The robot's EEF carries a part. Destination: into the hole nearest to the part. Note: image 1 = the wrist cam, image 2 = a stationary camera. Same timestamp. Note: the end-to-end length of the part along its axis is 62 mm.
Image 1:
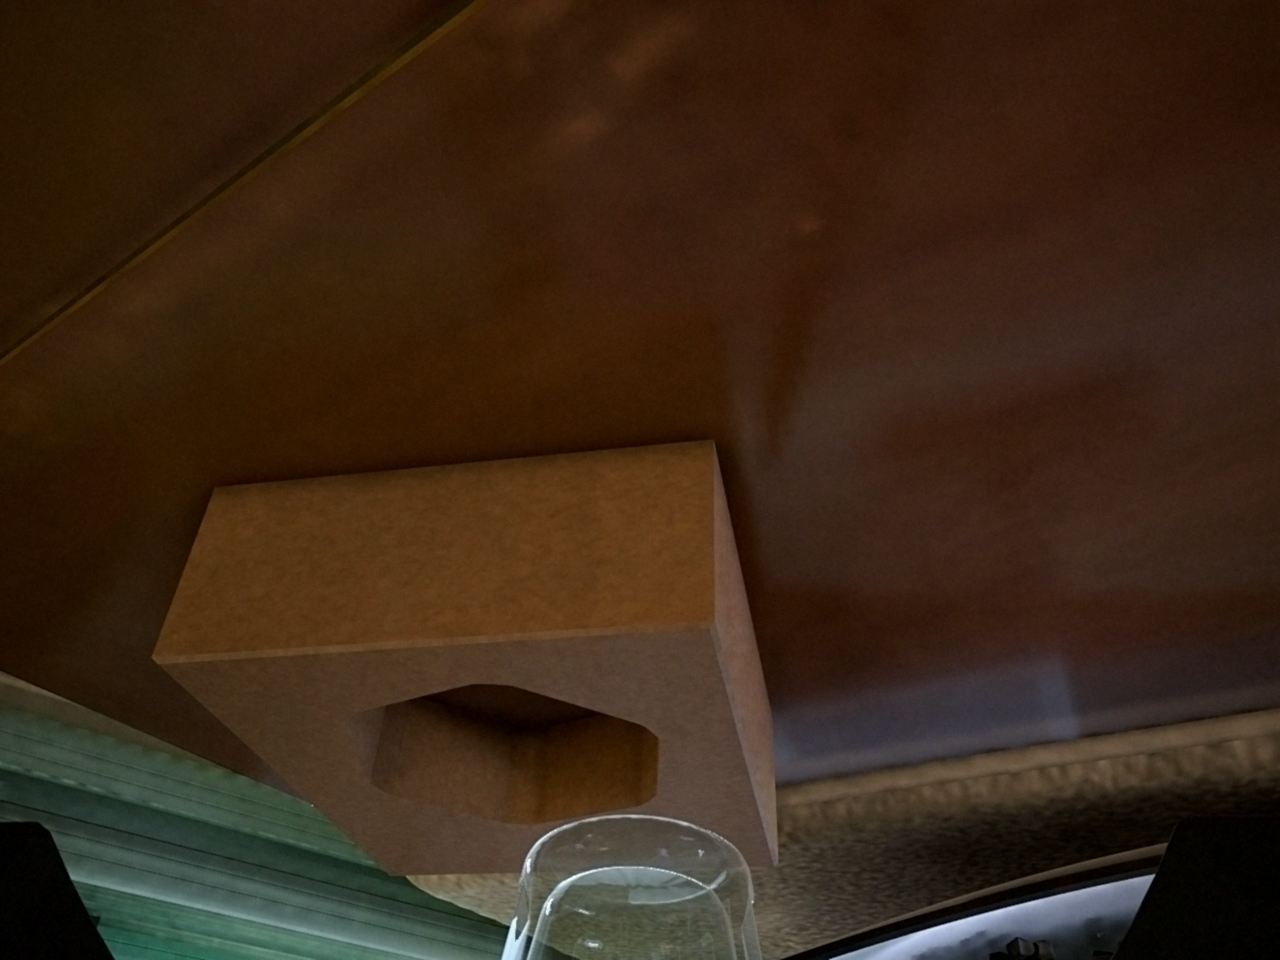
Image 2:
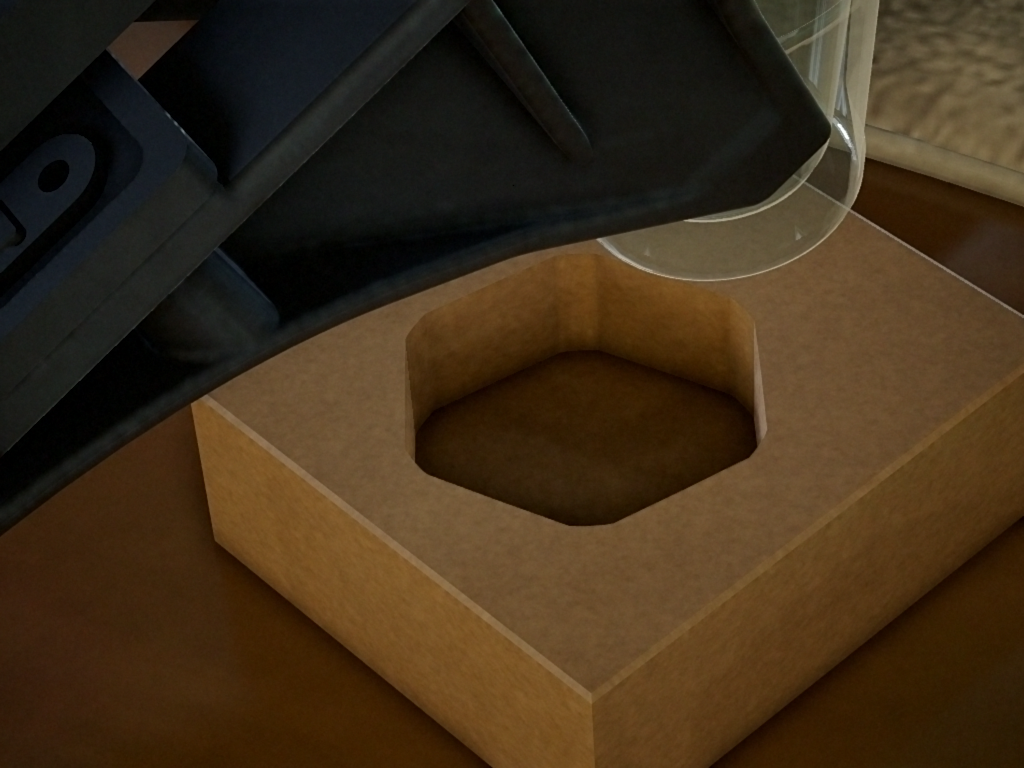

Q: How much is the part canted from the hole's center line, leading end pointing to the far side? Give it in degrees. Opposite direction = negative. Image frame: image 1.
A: 6
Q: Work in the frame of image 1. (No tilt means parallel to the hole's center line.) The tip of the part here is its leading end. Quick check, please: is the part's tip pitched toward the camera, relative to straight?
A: No
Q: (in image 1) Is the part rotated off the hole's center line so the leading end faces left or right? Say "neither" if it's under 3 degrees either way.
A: neither
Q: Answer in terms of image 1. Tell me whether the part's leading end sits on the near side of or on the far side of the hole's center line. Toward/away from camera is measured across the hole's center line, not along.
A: Far side
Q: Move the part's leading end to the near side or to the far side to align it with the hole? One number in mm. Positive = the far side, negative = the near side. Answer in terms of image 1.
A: -31
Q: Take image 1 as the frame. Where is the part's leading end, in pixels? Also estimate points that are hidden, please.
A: (637,864)
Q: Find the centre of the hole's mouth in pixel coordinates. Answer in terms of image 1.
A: (507,762)
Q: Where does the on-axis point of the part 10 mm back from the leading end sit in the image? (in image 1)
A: (634,926)
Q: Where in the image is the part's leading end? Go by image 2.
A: (718,183)
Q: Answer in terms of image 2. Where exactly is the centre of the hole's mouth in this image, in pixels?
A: (582,383)
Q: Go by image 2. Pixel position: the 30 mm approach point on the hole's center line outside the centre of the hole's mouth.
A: (573,190)
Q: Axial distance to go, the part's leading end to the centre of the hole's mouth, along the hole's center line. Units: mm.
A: 2 mm
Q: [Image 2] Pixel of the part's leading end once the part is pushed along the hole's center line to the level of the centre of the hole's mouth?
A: (718,197)
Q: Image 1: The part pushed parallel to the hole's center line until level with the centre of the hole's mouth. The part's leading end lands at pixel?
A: (637,849)
